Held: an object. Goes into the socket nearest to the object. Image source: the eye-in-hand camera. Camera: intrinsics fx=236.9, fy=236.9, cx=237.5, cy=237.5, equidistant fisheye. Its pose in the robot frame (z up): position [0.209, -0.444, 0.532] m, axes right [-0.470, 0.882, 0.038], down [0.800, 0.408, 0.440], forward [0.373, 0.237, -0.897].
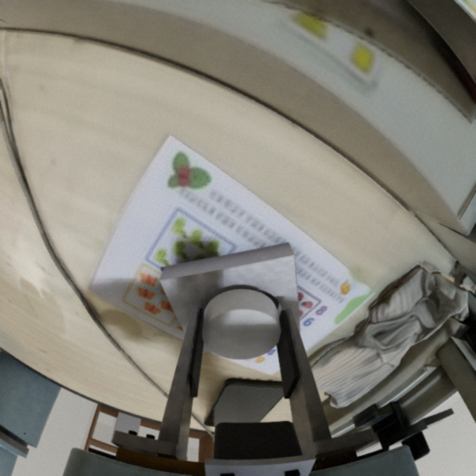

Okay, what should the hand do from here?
Shift the object 3.5 mm to the right and 5.1 mm further from the camera. Then guide it straight in.
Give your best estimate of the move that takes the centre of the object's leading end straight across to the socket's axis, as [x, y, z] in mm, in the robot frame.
[2.4, 5.7, 0.0]
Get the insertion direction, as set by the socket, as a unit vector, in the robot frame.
[0.00, 0.00, -1.00]
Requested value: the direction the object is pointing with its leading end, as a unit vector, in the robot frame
[0.00, 0.01, -1.00]
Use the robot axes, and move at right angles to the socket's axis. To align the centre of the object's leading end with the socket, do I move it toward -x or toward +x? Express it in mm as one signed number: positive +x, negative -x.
2.4
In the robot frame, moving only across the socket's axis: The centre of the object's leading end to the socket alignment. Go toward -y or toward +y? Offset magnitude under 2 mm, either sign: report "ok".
+y
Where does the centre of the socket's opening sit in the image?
(245, 316)
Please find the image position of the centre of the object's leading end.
(240, 317)
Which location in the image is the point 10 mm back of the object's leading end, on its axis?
(241, 327)
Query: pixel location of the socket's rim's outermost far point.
(247, 339)
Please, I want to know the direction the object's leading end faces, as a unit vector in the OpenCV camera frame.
[-0.02, -0.44, 0.90]
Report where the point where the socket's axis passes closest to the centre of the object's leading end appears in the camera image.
(246, 321)
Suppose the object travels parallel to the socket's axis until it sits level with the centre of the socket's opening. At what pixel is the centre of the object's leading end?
(240, 312)
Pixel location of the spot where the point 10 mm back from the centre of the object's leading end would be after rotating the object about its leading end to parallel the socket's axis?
(241, 327)
